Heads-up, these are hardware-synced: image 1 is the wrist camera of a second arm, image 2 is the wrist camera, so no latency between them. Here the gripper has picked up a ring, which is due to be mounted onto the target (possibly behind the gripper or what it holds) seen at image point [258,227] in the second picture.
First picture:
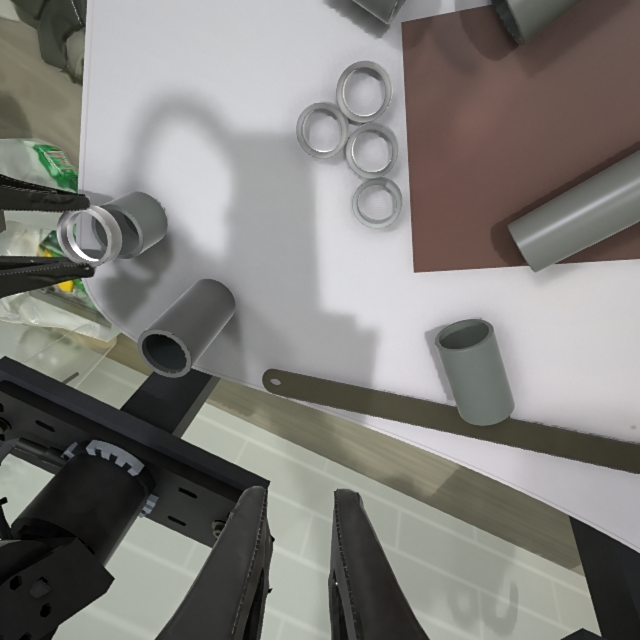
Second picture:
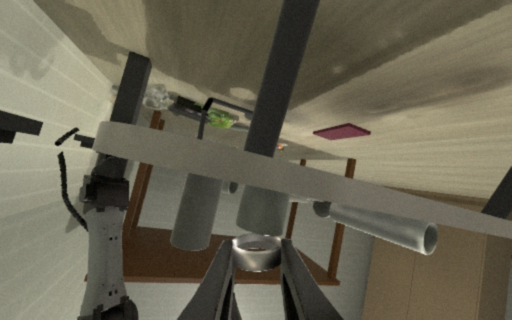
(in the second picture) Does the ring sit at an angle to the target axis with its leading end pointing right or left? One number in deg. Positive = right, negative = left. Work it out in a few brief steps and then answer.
Leading end at (256, 241)
10 mm back along its center line: (256, 261)
If it were straight, that would be at (252, 262)
The difference has a component of 4.4 px right
At about 2.02 px/mm, that's 4.4 / 2.02 = 2.2 mm
Its back end leans asin(2.2 / 10) = 13° that way, so its leading end points left
Answer: -13
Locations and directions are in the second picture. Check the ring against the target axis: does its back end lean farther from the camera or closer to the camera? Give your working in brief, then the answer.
Leading end at (256, 241)
10 mm back along its center line: (256, 261)
If it were straight, that would be at (252, 262)
The difference has a component of 0.6 px farther from the camera
At about 0.85 px/mm, that's 0.6 / 0.85 = 0.7 mm
Its back end leans asin(0.7 / 10) = 4° that way, so its leading end points closer to the camera
Answer: farther
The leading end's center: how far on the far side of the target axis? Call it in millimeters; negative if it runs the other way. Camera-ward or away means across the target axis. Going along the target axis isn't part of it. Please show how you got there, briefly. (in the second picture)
The second picture: leading end at (256, 241), target at (258, 227)
The first picture: leading end at (95, 235), target at (117, 232)
Let g be the gap along the axis, d the offset away from the second picture's camera, and s the offset to the right in the second picture
s ≈ 0.4 mm
In the second picture it looks 6.7 mm out along the axis: 0.97 g - 0.23 d = 6.7
In the first picture it looks 8.3 mm out along the axis: 0.67 g - 0.67 d - 0.32 s = 8.3
Solving: g = 5.1 mm, d = -7.4 mm
Answer: -7.4
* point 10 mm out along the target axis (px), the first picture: (103, 240)
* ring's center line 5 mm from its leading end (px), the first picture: (88, 236)
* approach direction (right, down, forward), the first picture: [0.23, -0.51, 0.83]
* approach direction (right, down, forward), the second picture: [0.22, -0.97, 0.09]
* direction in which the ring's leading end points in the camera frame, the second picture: [-0.01, -1.00, 0.03]
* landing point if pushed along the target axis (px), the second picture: (258, 231)
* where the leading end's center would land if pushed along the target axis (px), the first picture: (102, 231)
